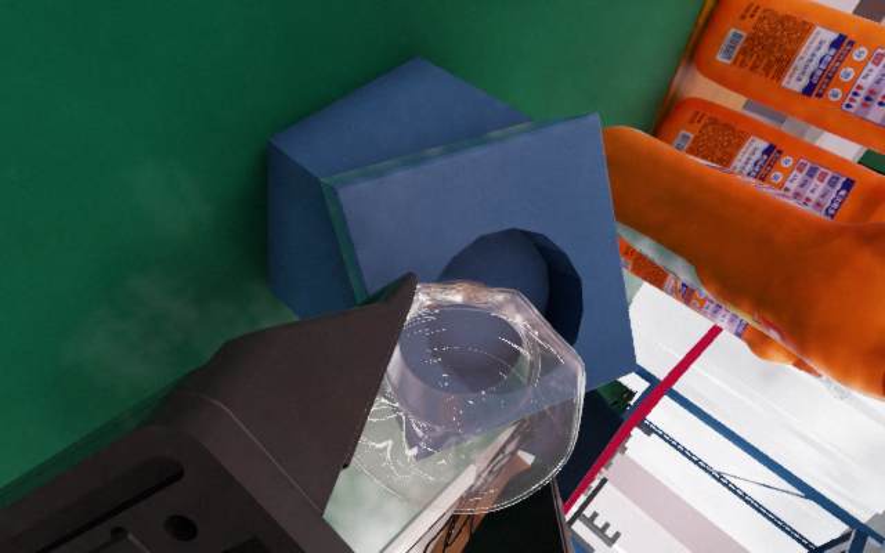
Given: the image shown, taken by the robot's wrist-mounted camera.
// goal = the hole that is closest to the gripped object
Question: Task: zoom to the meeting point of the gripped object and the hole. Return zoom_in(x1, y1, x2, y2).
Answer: zoom_in(280, 50, 720, 490)
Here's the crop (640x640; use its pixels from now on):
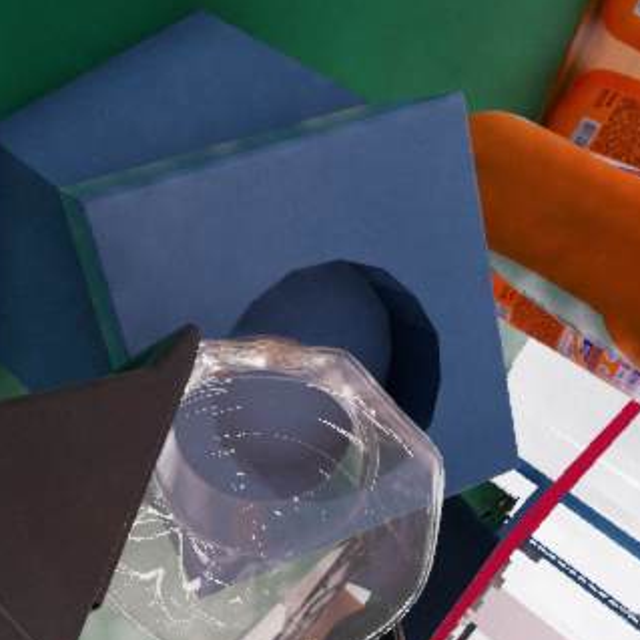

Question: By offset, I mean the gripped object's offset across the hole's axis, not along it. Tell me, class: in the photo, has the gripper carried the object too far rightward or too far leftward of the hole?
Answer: It has carried it too far leftward.

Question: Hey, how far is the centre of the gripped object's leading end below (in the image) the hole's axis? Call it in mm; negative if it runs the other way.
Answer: +4.2

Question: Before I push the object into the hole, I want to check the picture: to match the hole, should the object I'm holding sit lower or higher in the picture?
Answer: higher

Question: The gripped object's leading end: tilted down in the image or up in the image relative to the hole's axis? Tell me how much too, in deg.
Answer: 7.5° up

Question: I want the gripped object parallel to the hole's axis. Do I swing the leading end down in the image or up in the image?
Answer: down
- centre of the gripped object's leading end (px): (261, 423)
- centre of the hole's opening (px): (331, 385)
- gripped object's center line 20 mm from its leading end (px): (259, 470)
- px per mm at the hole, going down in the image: 4.1
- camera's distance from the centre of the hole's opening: 18.8 cm
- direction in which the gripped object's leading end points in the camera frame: [0.05, -0.35, 0.94]
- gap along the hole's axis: 8.5 mm
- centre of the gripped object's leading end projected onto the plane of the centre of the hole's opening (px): (249, 411)
